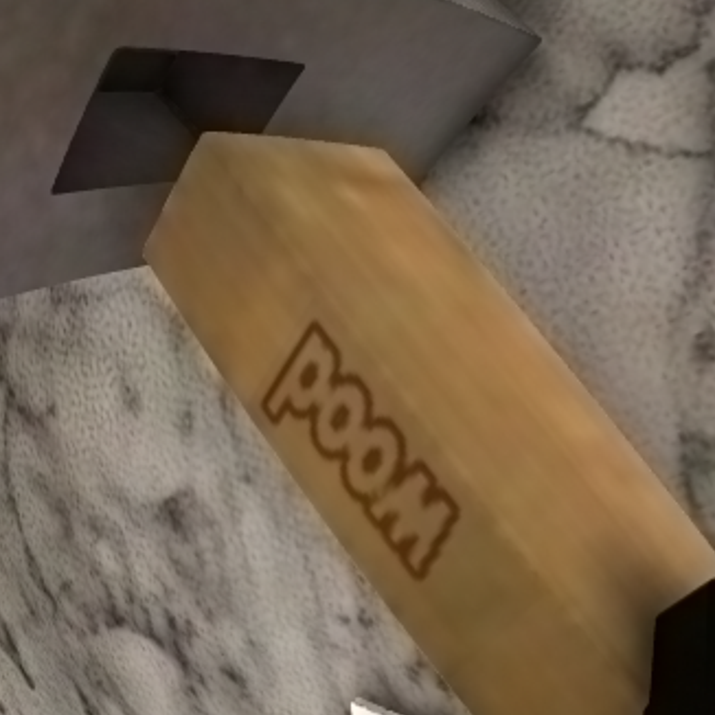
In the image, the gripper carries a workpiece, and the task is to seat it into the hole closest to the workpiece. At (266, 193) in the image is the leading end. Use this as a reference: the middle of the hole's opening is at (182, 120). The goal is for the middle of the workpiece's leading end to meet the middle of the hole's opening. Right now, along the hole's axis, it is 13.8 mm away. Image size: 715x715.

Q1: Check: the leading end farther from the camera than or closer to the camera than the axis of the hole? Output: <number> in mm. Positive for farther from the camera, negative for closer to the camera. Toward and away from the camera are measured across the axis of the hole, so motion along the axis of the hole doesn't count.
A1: 3

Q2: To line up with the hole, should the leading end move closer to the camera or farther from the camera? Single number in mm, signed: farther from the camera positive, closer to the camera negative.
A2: -3

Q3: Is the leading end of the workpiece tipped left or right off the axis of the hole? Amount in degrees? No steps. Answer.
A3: Right, 4 deg

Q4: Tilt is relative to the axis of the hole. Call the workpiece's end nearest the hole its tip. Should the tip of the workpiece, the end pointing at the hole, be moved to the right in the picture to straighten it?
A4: No

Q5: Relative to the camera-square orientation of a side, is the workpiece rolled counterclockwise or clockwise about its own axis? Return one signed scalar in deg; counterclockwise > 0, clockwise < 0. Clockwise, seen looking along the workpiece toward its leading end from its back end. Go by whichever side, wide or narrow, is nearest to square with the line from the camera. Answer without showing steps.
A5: 34

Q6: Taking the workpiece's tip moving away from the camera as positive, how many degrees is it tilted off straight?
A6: 5°
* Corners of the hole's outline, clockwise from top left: (115, 46), (307, 64), (234, 177), (48, 195)
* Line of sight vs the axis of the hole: 50 deg
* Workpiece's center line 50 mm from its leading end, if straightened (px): (584, 544)
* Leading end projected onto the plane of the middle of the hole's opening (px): (201, 122)
